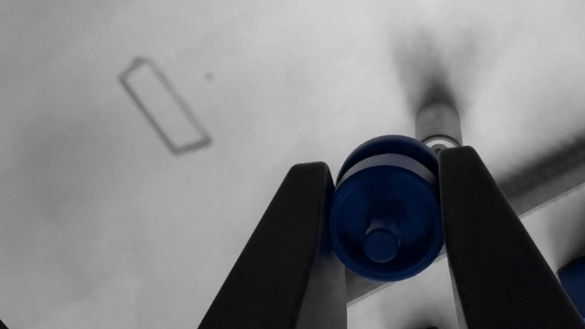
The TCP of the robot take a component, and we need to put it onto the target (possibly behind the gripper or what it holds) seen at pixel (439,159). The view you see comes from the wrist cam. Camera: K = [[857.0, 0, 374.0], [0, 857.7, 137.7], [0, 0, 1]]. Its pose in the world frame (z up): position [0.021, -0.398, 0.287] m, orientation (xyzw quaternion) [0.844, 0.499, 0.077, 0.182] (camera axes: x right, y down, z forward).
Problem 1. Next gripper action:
Swing the component's rear end 11° away from the camera, pivoting on its leading end. Move the component 6.4 mm right and 10.1 mm away from the camera. Then slide it straight on.
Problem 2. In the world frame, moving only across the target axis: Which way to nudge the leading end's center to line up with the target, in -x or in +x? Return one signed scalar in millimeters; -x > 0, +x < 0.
-11.9
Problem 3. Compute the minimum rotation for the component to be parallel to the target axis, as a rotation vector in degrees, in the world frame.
[4, 11, 0]
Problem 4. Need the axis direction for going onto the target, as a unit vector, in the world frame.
[0.00, 0.00, -1.00]
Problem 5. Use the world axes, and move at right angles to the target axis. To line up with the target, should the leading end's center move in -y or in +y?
+y
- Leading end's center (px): (394, 190)
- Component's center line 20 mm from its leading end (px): (382, 239)
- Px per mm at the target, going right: 6.1
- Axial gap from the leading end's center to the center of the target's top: 32.4 mm
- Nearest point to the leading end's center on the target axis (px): (443, 260)
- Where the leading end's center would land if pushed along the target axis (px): (400, 101)
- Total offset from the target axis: 11.9 mm
